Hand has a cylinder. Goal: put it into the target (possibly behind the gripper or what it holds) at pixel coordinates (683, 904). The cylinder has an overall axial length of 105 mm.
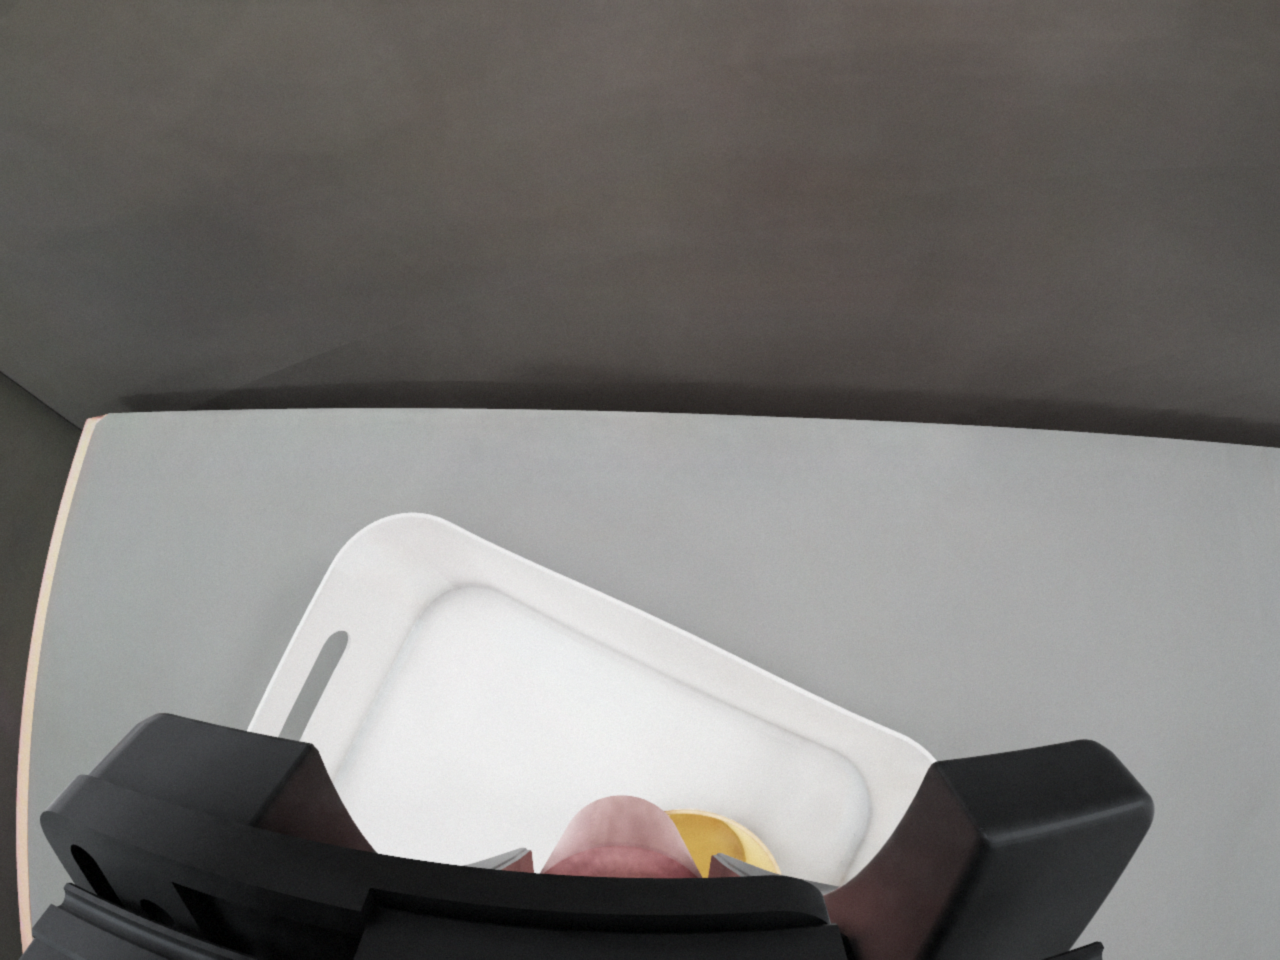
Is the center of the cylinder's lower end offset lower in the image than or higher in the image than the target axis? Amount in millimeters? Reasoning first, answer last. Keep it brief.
Leading end at (621, 852), target at (683, 904)
Gap along the axis ≈ 6.6 mm
Pushed straight in, it lands at (624, 848)
Its miss has a component of 55.4 px up in the image
Scale that way ≈ 2.46 px/mm
Offset = 55.4 / 2.46 = 22.5 mm
Answer: 22.5 mm higher
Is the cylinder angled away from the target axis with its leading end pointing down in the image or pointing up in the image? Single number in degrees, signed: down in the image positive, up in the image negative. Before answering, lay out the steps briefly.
Leading end at (621, 852)
30 mm back along its center line: (621, 869)
If it were straight, that would be at (609, 869)
The difference has a component of 0.6 px up in the image
At about 2.88 px/mm, that's 0.6 / 2.88 = 0.2 mm
Its back end leans asin(0.2 / 30) = 0° that way
Answer: 0
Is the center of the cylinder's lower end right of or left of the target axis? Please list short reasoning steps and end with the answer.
Leading end at (621, 852), target at (683, 904)
Gap along the axis ≈ 6.6 mm
Pushed straight in, it lands at (624, 848)
Its miss has a component of 59.3 px left
Scale that way ≈ 2.68 px/mm
Offset = 59.3 / 2.68 = 22.1 mm
Answer: Left
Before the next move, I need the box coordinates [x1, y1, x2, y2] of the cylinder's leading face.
[561, 795, 682, 907]
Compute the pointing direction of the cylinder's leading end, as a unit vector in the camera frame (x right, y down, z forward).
[-0.02, 0.37, 0.93]
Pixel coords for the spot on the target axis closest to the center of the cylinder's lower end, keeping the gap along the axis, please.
(682, 909)
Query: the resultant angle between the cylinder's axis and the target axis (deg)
7
